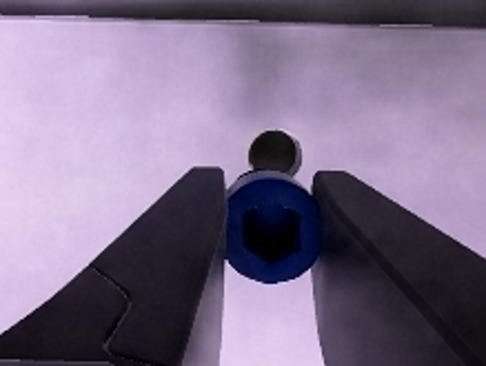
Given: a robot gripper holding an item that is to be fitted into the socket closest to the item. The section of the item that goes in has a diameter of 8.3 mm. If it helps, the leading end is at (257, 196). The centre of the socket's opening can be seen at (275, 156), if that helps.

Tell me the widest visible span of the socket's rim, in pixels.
53 px
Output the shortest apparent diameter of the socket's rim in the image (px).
52 px
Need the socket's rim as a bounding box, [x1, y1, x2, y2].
[249, 129, 302, 182]
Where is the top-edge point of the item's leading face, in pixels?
(257, 168)
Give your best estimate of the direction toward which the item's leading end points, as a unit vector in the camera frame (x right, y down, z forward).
[0.02, -0.09, 1.00]
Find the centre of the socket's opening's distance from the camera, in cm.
14.6 cm
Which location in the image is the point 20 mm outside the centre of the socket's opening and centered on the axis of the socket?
(281, 161)
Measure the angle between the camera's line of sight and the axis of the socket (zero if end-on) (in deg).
3°
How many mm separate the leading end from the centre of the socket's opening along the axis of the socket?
Can't tell exactly from nearly end-on: about 10 to 26 mm. A side view would help.
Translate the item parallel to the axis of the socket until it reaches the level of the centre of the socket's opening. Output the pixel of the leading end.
(255, 187)
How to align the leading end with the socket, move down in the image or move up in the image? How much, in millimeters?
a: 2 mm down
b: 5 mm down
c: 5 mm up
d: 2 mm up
c
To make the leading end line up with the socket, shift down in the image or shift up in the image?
up
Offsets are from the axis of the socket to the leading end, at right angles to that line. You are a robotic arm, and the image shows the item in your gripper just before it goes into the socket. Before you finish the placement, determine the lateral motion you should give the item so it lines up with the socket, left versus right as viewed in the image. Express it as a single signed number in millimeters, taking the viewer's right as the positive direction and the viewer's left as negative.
+3 mm
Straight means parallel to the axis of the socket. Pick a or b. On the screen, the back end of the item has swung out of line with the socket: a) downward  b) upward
a
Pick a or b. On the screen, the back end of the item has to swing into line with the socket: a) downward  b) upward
b
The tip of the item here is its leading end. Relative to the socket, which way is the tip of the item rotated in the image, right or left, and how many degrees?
Left, 2 degrees
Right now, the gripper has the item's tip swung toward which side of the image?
Left
